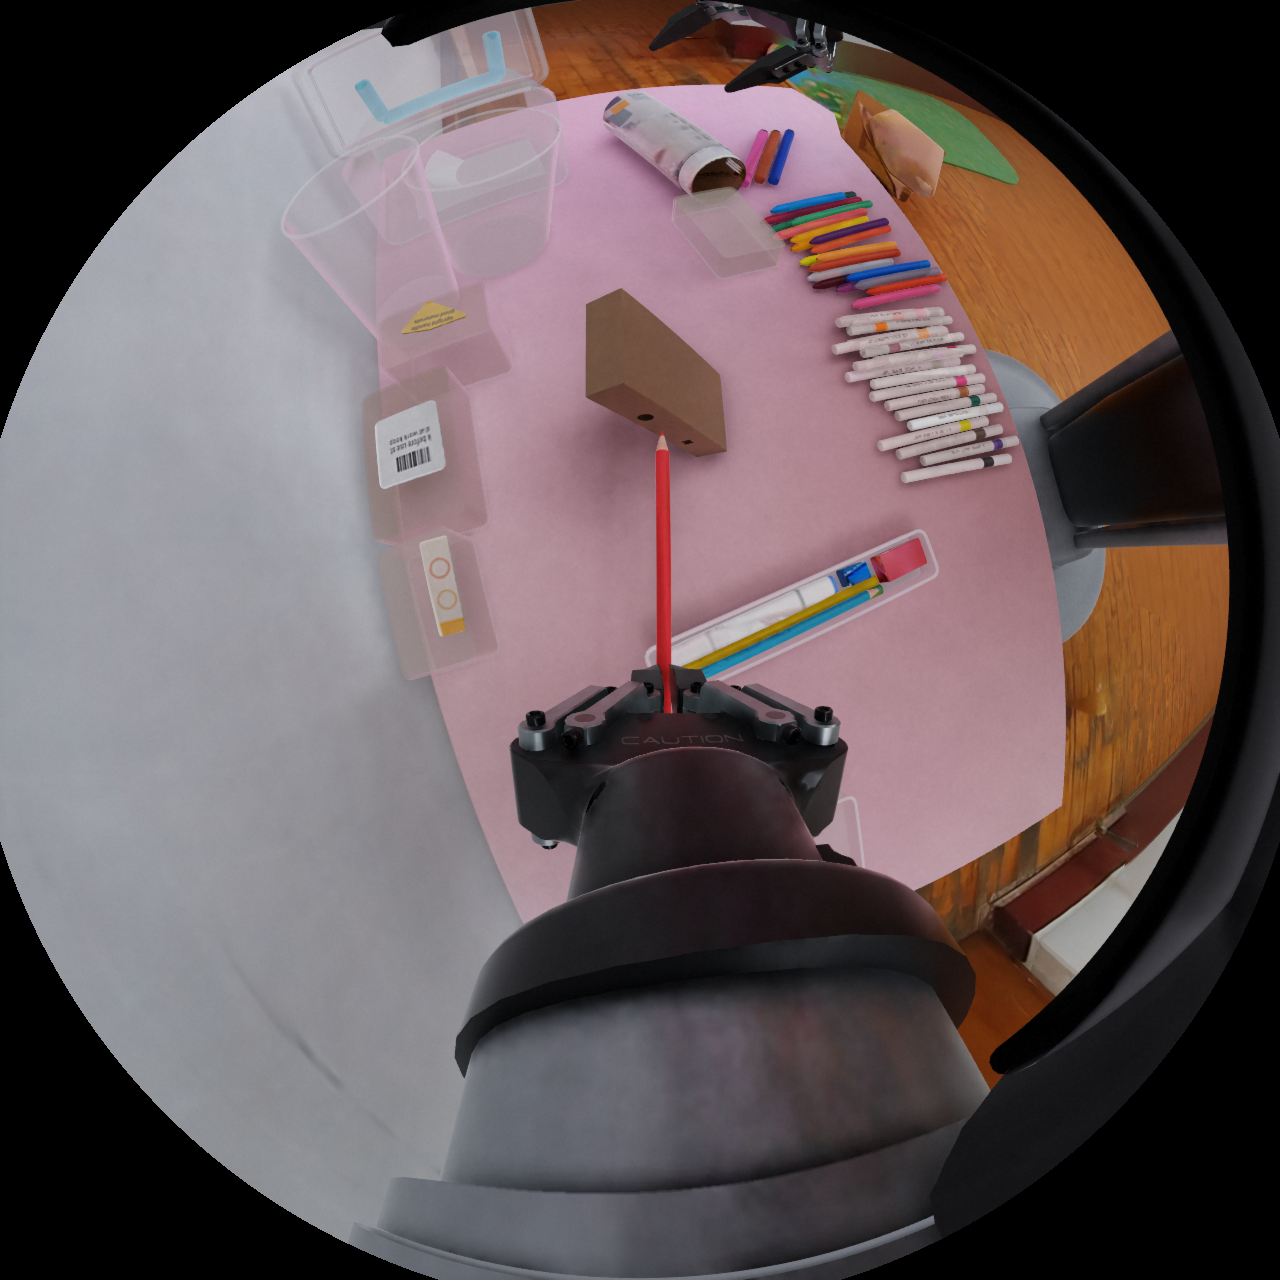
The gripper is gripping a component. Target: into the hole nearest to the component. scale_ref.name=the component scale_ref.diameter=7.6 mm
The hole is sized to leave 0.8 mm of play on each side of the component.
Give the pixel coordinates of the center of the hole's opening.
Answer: (645, 417)
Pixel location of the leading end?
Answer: (661, 430)
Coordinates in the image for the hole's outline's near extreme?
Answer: (645, 414)
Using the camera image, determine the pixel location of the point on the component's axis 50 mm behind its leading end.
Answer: (663, 517)
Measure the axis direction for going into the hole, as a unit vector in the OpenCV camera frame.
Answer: [-0.03, -1.00, -0.06]
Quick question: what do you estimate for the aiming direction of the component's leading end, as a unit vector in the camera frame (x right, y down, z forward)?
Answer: [0.00, -1.00, 0.02]
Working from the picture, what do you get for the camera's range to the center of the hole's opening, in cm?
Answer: 26.5 cm
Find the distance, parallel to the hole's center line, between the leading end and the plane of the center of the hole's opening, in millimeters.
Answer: 9.7 mm
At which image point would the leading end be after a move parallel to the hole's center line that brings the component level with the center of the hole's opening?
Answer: (661, 415)
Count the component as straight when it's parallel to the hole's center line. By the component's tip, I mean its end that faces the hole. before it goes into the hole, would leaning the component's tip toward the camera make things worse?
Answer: no
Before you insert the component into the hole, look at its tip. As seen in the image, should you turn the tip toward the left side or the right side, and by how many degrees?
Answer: The left side, 2 degrees
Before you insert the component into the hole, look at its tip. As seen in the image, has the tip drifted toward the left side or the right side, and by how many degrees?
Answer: The right side, 2 degrees
